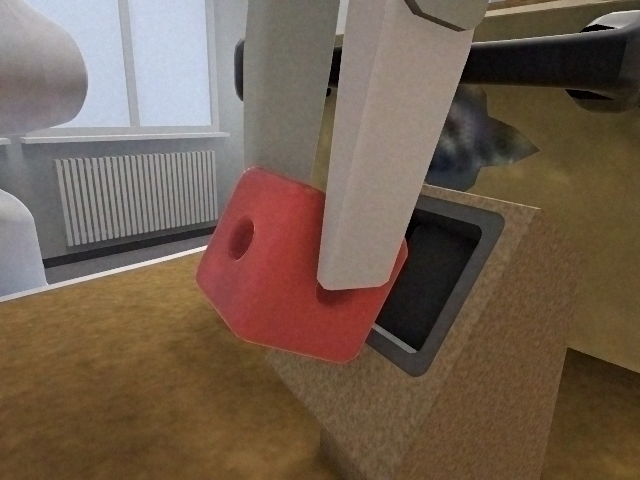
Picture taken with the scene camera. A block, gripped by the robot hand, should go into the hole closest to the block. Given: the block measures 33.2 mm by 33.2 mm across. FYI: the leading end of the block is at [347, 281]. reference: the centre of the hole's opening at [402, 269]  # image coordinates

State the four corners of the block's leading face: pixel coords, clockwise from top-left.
[340, 211], [418, 244], [355, 369], [291, 310]
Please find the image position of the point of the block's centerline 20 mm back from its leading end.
[287, 257]
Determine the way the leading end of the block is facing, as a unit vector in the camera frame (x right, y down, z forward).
[0.74, 0.34, 0.59]
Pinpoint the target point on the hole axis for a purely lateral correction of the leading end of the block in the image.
[365, 246]
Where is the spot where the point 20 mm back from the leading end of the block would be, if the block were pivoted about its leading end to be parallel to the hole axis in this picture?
[290, 251]
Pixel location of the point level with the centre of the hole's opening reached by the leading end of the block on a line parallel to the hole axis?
[385, 301]
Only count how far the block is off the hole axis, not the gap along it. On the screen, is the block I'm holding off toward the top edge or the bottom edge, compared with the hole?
bottom
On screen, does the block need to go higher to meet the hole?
Yes
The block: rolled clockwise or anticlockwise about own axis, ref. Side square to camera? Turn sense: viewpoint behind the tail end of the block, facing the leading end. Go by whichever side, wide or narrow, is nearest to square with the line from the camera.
Clockwise
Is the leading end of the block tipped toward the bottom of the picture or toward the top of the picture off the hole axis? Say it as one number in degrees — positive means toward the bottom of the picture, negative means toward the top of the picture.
-4.7
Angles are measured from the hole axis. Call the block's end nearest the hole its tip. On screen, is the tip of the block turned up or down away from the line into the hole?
up
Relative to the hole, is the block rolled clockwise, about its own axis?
Yes
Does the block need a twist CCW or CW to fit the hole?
It needs a 1.7° twist CCW.
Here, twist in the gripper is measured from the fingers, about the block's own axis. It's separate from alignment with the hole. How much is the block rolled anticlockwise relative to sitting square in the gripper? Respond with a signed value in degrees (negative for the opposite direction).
-1.6
